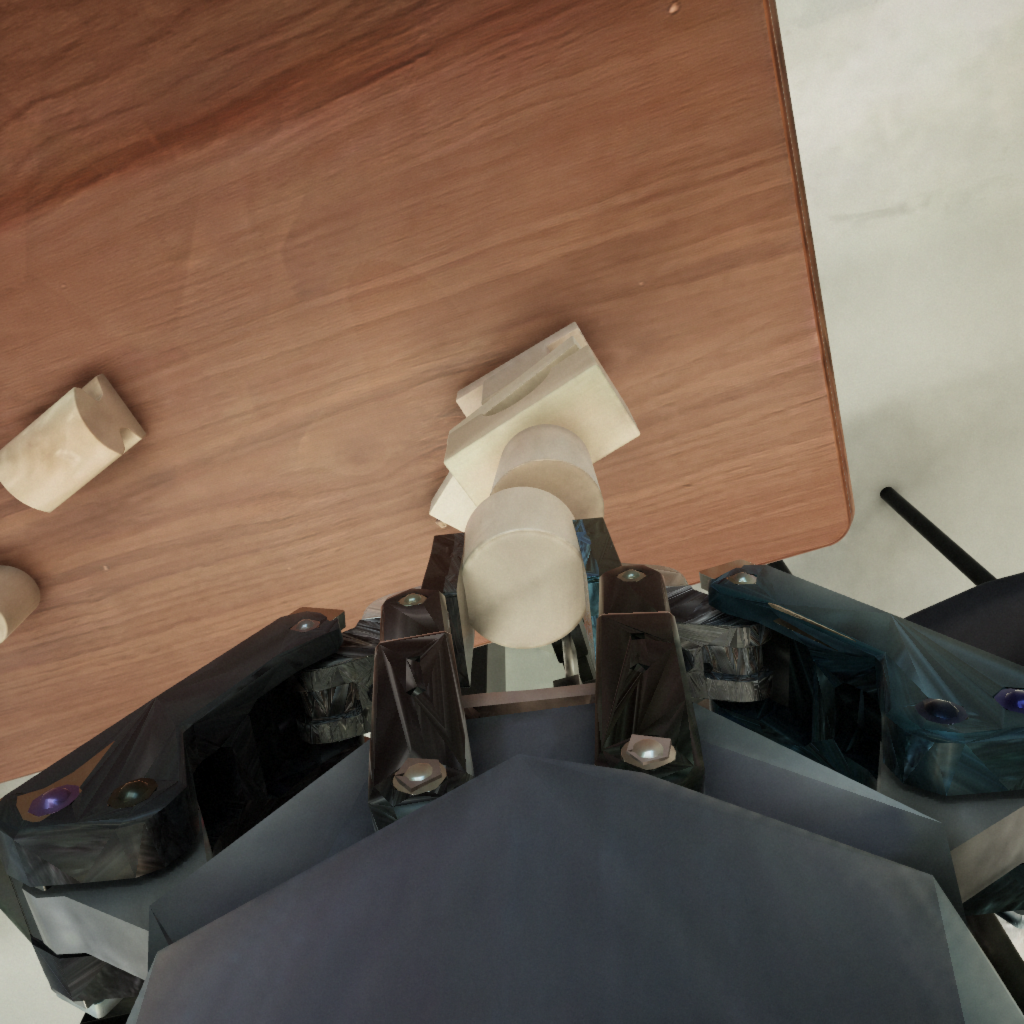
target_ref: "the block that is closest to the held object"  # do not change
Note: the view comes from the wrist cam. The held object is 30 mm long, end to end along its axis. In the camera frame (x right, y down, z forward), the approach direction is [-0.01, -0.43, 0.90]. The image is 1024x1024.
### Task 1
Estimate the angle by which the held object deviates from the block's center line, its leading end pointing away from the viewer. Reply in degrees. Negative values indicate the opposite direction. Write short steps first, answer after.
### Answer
Leading end at [521, 540]
30 mm back along its center line: [525, 591]
If it were straight, that would be at [524, 604]
The difference has a component of 12.6 px toward the viewer
At about 4.0 px/mm, that's 12.6 / 4.0 = 3.2 mm
Its back end leans asin(3.2 / 30) = 6° that way, so its leading end points away from the viewer
Final answer: 6
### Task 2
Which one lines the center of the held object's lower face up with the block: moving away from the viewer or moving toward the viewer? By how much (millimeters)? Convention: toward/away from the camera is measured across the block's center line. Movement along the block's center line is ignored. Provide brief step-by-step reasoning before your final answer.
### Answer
Leading end at [521, 540], block at [545, 514]
Gap along the axis ≈ 13.3 mm
Pushed straight on, it lands at [520, 517]
Its miss has a component of 0.7 px away from the viewer
Scale that way ≈ 3.4 px/mm
Offset = 0.7 / 3.4 = 0.2 mm
Final answer: 0.2 mm toward
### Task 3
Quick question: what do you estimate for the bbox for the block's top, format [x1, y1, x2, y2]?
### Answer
[487, 459, 604, 566]
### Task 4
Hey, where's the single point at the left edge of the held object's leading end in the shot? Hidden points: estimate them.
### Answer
[463, 545]
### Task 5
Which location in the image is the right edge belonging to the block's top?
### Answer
[605, 509]
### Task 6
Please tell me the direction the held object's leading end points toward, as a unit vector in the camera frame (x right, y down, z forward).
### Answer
[-0.02, -0.33, 0.94]
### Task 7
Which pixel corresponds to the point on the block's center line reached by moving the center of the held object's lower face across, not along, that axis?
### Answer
[548, 537]
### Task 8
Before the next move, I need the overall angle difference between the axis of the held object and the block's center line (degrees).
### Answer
6
